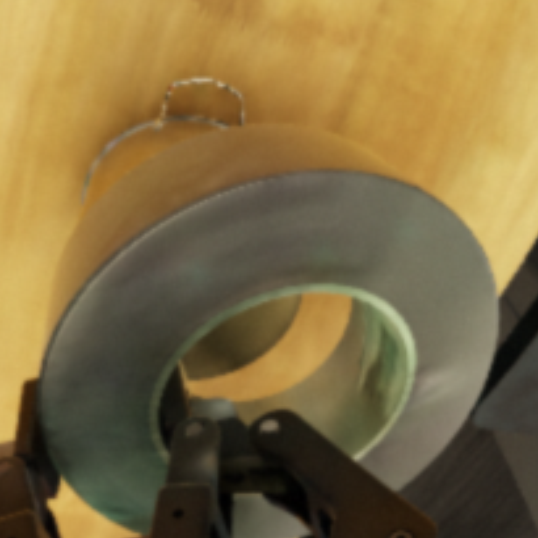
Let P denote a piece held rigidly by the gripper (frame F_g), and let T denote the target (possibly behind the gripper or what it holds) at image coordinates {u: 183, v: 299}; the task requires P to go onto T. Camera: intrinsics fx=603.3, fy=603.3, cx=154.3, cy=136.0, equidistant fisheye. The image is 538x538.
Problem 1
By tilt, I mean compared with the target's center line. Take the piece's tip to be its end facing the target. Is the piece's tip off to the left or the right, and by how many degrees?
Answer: The left, 8.0°
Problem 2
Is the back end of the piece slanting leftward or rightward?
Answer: It slants rightward.
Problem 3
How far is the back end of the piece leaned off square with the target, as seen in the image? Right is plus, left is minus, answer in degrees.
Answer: 8.0°
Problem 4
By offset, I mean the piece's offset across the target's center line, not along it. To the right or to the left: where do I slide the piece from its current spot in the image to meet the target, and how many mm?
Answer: To the left, 23.9 mm
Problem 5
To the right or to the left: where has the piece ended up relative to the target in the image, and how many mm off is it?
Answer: To the right, 23.9 mm
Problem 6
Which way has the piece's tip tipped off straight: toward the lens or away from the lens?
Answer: Away from the lens, by 5.9°.
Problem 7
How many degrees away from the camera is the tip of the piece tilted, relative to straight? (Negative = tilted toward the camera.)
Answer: 5.9°
